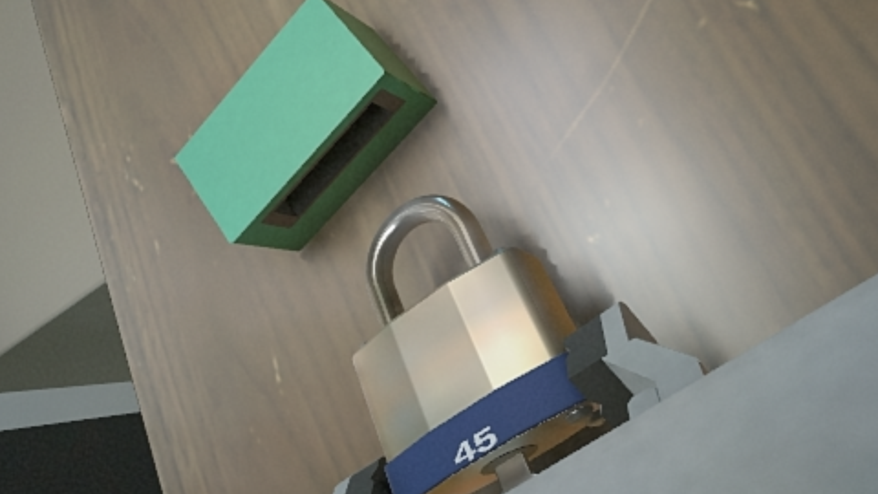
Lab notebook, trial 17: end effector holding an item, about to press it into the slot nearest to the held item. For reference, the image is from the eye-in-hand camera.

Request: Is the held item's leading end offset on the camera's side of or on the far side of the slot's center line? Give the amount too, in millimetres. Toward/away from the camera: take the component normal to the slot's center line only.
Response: 8.8 mm to the camera's side
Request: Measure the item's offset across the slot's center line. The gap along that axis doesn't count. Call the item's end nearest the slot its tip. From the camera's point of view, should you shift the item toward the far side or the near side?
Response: The far side
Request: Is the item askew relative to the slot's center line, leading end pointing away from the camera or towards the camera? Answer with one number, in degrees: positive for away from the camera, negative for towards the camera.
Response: 8
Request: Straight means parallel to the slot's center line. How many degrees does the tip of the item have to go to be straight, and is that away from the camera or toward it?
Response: 8°, toward the camera
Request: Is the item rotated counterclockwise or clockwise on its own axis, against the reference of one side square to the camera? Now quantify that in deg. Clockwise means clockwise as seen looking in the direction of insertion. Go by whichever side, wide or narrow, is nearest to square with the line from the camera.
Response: 26° counterclockwise
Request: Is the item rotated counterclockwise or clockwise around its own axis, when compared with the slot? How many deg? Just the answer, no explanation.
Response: 0°
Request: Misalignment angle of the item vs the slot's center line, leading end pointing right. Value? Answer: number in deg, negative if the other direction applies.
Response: 13
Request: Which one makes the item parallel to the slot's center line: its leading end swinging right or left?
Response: Left
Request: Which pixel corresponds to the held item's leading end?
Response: (400, 208)
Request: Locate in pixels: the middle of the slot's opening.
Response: (333, 162)
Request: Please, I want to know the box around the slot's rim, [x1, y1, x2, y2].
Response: [273, 101, 393, 217]
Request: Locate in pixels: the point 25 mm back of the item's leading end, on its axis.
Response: (433, 284)
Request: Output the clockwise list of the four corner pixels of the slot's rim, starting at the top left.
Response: (372, 101), (393, 112), (297, 217), (273, 212)
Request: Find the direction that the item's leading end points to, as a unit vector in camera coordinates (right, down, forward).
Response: [-0.38, -0.78, 0.50]
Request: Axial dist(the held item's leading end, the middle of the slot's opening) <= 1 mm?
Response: No
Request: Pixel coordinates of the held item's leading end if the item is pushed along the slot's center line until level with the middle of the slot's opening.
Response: (342, 134)
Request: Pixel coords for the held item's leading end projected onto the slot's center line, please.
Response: (389, 234)
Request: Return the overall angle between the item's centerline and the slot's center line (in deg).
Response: 15
